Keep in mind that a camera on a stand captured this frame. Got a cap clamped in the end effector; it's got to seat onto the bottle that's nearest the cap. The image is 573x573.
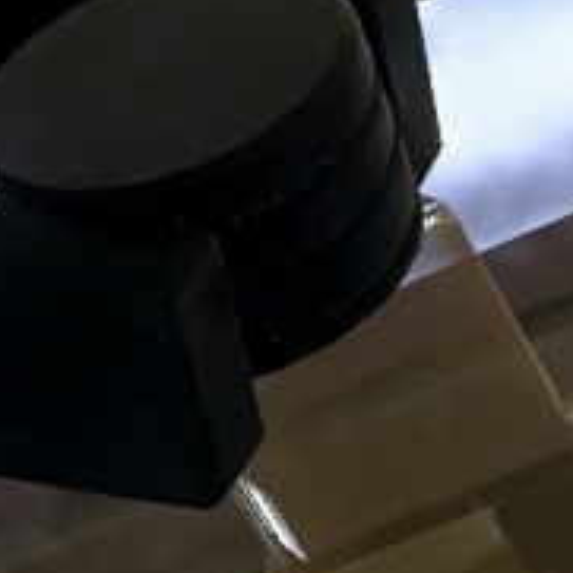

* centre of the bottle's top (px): (309, 298)
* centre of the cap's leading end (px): (234, 268)
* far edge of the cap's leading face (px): (183, 175)
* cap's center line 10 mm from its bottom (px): (193, 161)
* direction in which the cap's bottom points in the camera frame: [0.27, 0.80, 0.54]
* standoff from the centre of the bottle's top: 4.6 mm
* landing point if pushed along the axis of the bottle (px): (263, 316)
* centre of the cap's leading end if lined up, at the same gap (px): (280, 250)
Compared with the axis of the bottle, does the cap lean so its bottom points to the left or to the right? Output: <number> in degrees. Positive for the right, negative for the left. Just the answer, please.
-8
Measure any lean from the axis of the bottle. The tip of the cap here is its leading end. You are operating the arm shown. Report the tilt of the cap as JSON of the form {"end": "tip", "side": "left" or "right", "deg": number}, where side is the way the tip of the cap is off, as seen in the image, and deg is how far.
{"end": "tip", "side": "left", "deg": 8}
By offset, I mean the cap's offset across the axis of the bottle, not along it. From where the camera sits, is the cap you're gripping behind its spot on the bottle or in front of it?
Behind
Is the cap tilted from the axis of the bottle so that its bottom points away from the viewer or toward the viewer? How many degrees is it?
away, 8°
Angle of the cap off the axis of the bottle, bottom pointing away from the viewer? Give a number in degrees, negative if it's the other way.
8
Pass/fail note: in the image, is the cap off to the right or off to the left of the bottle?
Off to the left
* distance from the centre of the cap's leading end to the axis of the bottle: 3.9 mm
